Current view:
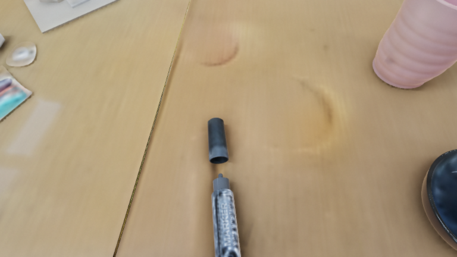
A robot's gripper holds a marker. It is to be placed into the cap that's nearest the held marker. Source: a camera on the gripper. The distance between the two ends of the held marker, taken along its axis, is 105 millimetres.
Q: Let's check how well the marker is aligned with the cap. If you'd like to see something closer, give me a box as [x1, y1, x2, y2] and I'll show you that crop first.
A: [170, 140, 280, 250]
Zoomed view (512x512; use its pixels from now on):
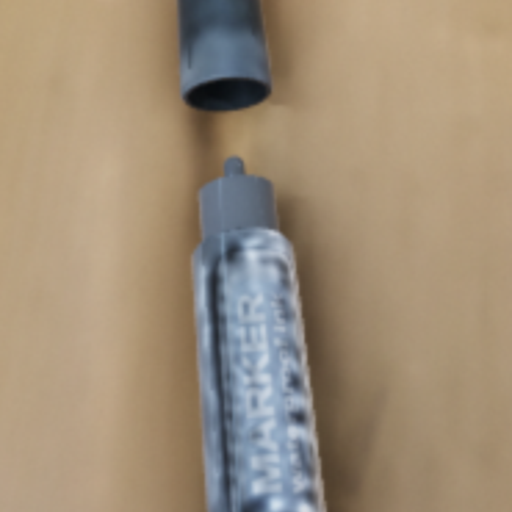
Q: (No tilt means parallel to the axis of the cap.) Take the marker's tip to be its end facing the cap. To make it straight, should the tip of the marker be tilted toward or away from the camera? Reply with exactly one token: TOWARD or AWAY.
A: TOWARD
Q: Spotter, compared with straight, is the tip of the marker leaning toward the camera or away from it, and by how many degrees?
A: Away from the camera, 6°
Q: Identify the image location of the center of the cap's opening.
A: [227, 95]
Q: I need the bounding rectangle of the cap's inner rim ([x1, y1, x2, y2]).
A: [188, 78, 267, 110]
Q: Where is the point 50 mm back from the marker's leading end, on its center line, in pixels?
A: [257, 424]
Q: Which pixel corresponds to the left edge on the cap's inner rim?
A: [187, 98]
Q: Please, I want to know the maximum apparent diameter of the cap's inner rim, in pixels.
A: 79 px
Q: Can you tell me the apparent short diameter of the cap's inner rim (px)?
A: 31 px
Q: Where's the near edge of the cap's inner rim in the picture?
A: [226, 79]
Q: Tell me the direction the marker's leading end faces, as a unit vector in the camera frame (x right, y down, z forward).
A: [-0.10, -0.80, 0.59]
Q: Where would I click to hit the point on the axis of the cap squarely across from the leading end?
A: [233, 157]
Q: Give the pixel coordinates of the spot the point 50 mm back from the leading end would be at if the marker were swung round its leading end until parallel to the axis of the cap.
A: [258, 430]
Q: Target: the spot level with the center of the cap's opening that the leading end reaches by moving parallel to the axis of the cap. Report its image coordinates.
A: [227, 93]
